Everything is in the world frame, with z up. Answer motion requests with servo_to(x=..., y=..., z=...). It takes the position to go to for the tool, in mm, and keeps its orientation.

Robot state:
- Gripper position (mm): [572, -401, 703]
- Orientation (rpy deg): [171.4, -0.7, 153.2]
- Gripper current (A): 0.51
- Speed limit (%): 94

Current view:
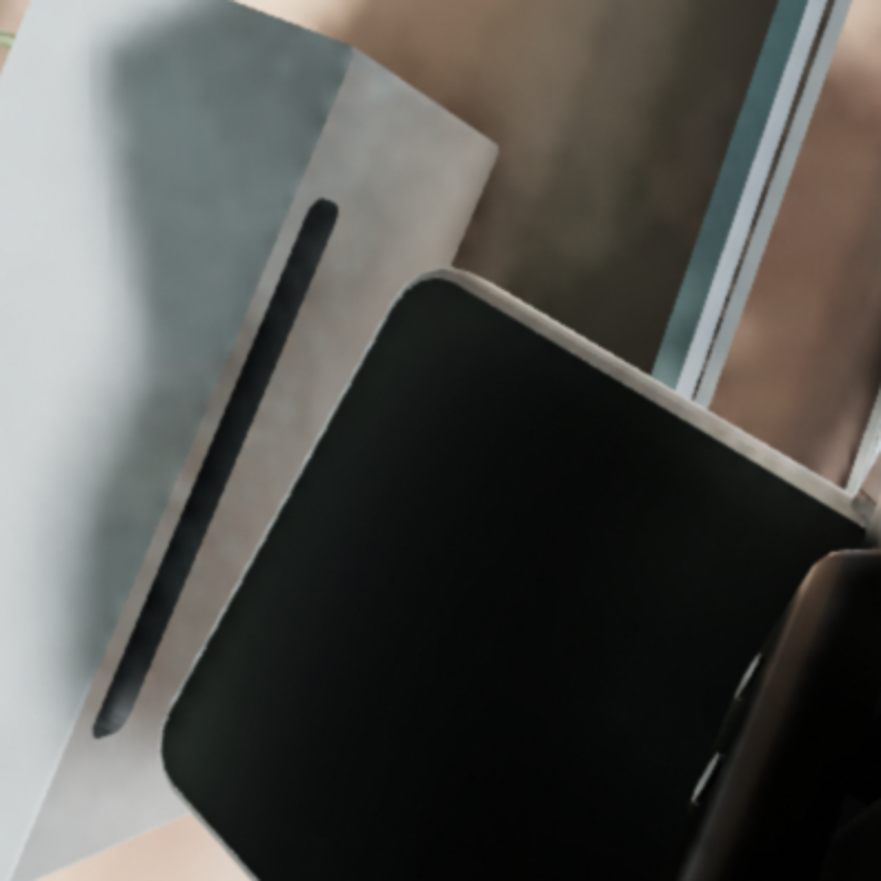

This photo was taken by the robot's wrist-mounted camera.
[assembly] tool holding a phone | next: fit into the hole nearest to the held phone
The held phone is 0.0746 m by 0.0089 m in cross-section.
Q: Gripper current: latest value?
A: 0.51 A
